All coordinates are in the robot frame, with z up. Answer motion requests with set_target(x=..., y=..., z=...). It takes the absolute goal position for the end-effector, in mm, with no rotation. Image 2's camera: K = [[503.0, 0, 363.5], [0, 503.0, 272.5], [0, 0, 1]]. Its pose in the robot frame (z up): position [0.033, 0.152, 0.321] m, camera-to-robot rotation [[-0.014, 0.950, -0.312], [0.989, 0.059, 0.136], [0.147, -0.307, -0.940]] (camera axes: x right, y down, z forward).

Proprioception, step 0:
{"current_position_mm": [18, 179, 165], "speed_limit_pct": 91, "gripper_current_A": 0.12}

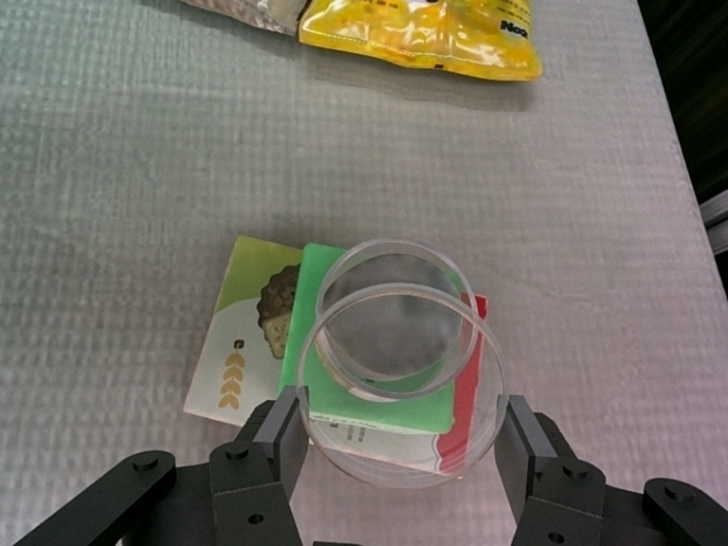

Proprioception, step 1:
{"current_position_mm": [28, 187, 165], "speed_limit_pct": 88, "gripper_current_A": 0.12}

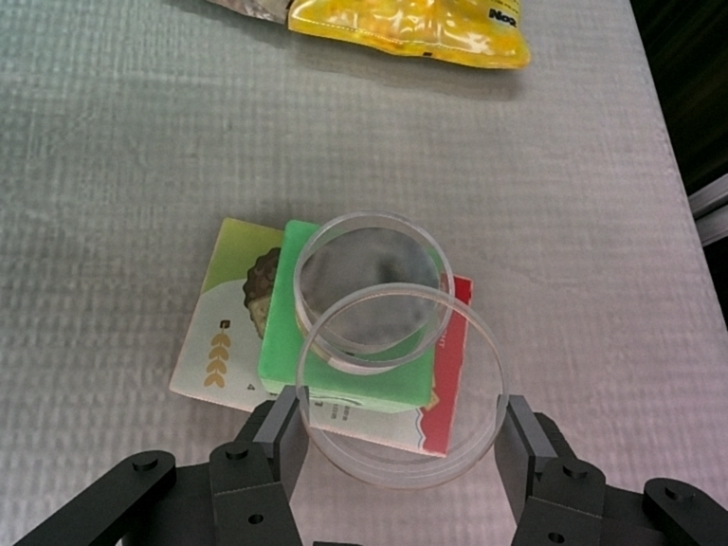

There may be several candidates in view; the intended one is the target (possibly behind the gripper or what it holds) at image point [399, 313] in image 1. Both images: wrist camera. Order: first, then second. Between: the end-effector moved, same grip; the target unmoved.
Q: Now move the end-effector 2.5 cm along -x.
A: set_target(x=3, y=187, z=165)
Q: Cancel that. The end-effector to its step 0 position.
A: set_target(x=18, y=179, z=165)
